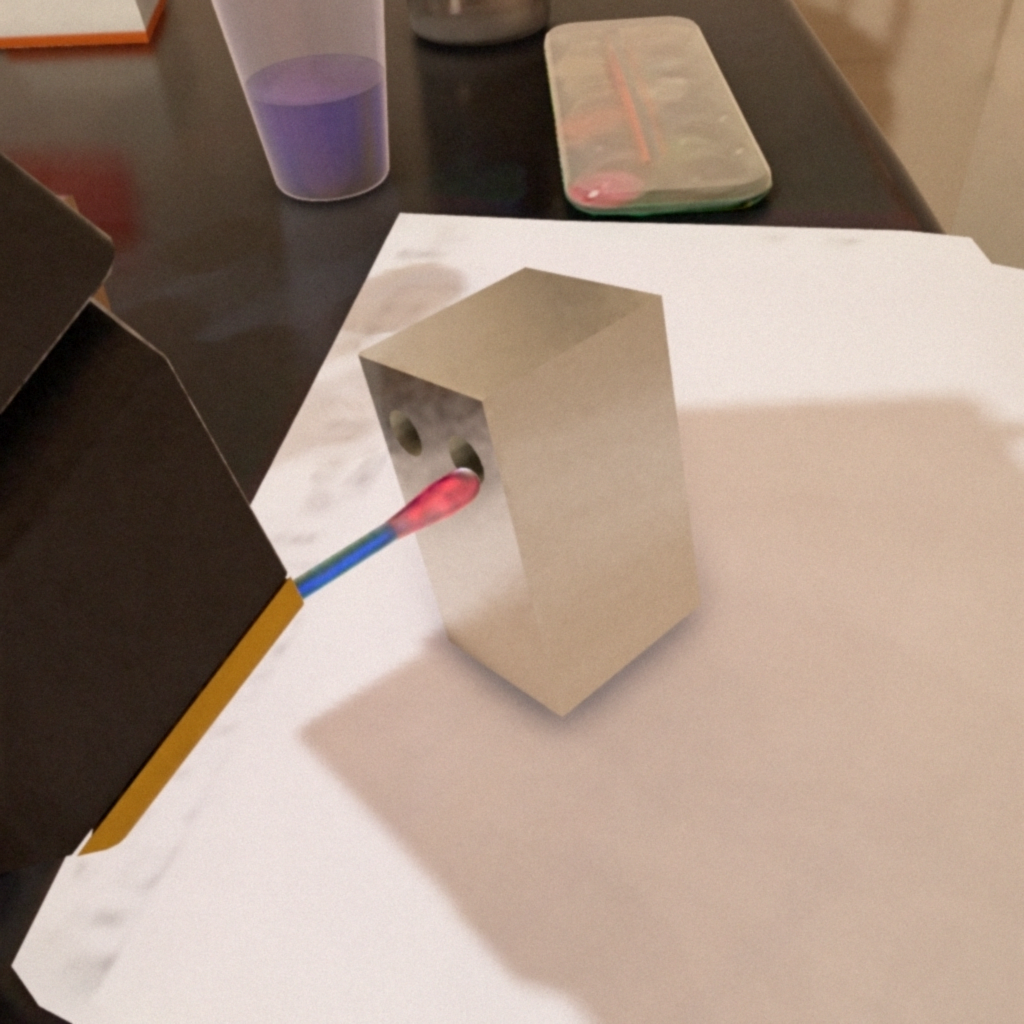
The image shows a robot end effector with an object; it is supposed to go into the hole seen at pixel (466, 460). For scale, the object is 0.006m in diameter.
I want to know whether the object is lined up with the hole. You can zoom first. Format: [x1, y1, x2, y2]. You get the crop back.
[250, 320, 580, 650]
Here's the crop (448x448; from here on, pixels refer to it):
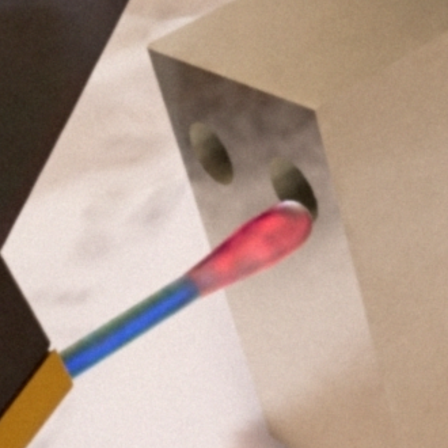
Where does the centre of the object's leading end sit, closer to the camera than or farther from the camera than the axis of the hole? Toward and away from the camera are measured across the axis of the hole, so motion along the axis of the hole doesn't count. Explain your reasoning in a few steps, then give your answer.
Leading end at [307, 213], hole at [293, 190]
Gap along the axis ≈ 4.3 mm
Pushed straight in, it lands at [333, 196]
Its miss has a component of 31.1 px closer to the camera
Scale that way ≈ 3.67 px/mm
Offset = 31.1 / 3.67 = 8.5 mm
=> Closer
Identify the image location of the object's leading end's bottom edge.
[318, 231]
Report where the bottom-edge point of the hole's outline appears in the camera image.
[313, 223]
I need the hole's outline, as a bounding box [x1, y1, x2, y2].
[269, 156, 317, 224]
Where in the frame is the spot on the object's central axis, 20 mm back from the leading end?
[175, 297]
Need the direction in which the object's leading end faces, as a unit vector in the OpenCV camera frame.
[0.74, -0.49, 0.47]
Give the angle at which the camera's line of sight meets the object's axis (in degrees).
63
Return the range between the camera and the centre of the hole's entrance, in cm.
17.2 cm
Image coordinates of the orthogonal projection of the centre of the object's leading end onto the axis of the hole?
[267, 206]
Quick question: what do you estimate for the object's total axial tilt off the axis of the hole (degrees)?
0
